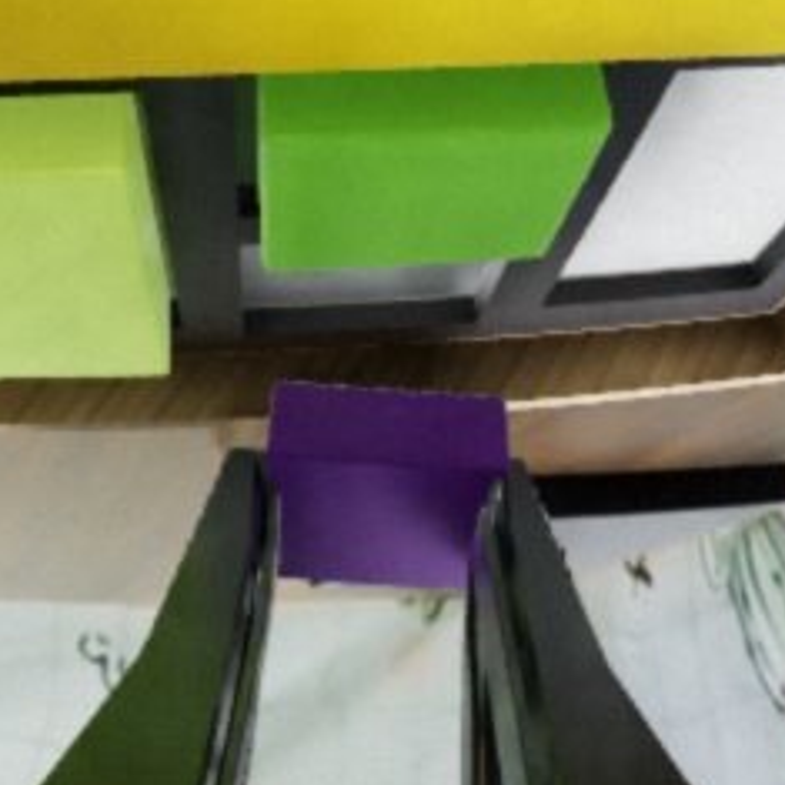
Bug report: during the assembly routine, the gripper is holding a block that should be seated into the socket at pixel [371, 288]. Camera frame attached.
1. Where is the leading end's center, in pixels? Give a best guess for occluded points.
(379, 455)
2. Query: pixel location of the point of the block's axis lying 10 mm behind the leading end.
(377, 522)
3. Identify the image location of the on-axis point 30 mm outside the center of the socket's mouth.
(392, 547)
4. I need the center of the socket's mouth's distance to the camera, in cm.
14.3 cm
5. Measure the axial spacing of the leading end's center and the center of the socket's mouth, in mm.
15.8
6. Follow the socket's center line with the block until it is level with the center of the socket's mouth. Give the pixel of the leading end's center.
(369, 336)
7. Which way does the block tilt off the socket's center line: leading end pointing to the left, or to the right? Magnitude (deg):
5.2 deg right
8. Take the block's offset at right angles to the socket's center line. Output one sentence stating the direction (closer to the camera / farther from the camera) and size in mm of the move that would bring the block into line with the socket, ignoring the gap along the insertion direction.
Move it 17.7 mm closer to the camera.
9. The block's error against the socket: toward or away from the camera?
Away
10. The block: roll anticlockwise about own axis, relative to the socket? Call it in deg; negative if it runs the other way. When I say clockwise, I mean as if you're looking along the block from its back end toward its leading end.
-1.3
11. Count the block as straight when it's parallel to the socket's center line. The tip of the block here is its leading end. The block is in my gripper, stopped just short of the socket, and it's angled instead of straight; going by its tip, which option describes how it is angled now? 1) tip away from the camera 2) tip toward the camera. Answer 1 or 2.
1
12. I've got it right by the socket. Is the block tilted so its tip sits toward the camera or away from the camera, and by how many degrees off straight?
Tip away from the camera, 24.5°
